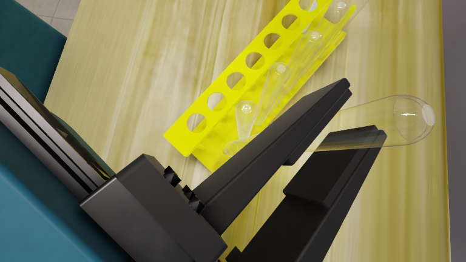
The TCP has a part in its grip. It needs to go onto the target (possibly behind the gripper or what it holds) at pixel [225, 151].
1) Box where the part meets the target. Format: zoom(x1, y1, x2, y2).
zoom(180, 100, 280, 200)
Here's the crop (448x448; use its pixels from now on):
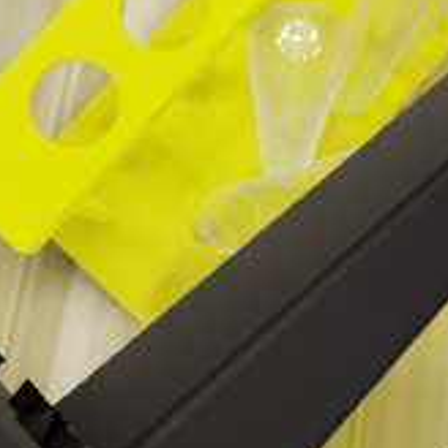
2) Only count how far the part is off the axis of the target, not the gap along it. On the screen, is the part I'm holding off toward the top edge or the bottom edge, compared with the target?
top
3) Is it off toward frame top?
Yes
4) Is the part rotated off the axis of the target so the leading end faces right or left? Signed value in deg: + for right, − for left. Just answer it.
-23
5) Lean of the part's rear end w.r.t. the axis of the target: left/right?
right
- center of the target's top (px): (203, 228)
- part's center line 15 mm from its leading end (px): (255, 215)
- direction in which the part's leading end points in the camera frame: [-0.35, 0.15, 0.92]
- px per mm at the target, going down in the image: 4.3
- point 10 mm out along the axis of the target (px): (199, 226)
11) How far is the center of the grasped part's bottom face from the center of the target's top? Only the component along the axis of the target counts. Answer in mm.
Hard to tell from nearly end-on: probably 0 to 19 mm. A look from the side would help.
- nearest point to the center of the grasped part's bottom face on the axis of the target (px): (201, 227)
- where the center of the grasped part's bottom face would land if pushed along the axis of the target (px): (232, 221)
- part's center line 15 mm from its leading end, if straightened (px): (227, 215)
